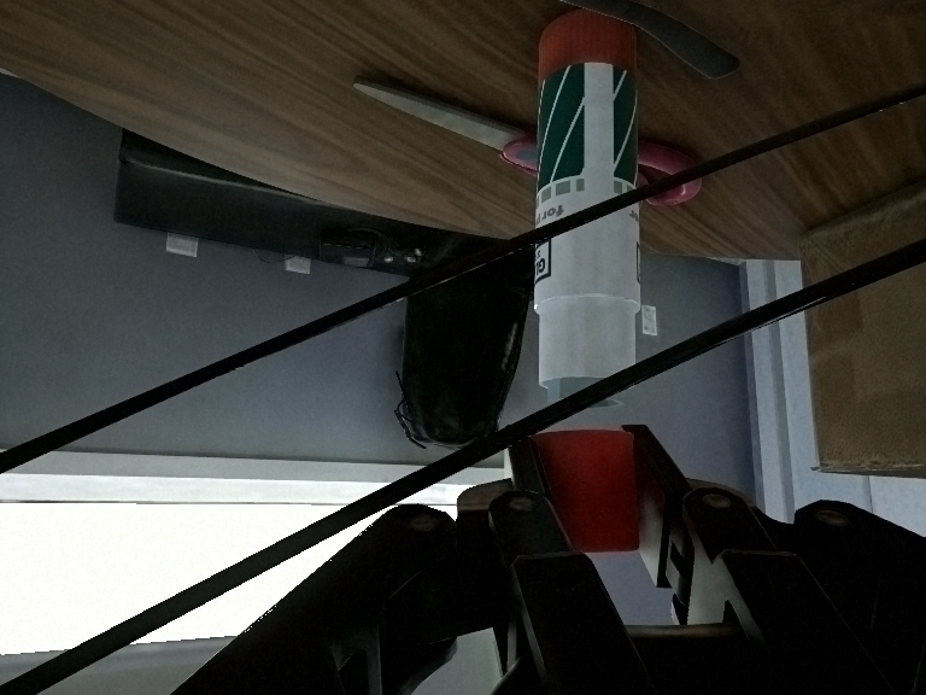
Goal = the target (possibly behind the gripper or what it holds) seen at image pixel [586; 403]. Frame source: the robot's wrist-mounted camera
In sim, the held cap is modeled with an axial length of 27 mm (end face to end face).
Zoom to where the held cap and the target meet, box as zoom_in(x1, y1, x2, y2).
zoom_in(460, 370, 710, 620)
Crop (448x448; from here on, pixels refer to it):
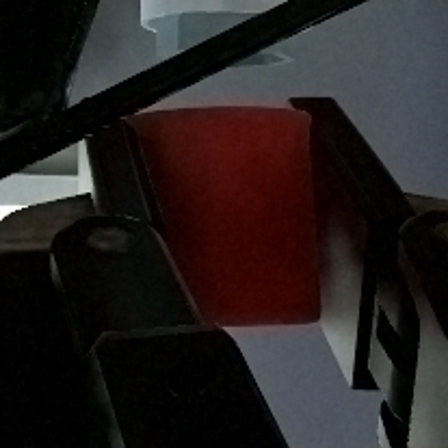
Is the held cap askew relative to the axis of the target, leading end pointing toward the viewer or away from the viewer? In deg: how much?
Away, 2°
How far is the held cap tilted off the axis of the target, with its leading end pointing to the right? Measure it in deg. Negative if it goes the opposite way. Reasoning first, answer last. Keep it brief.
Leading end at x=211, y=119
20 mm back along its center line: x=220, y=271
If it were straight, that would be at x=211, y=271
The difference has a component of 9.8 px to the right
At about 7.71 px/mm, that's 9.8 / 7.71 = 1.3 mm
Its rear end leans asin(1.3 / 20) = 4° that way, so its leading end points to the left
So: -4
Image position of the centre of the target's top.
x=225, y=58
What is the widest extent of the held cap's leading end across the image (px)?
197 px
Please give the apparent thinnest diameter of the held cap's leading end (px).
25 px
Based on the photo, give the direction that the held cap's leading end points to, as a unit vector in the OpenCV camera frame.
[-0.01, -0.97, 0.26]
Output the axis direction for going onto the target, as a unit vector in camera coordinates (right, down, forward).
[0.04, -0.98, 0.21]
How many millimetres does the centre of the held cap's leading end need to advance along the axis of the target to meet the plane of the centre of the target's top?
8.2 mm
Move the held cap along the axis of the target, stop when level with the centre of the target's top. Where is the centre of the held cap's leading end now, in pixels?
x=212, y=59
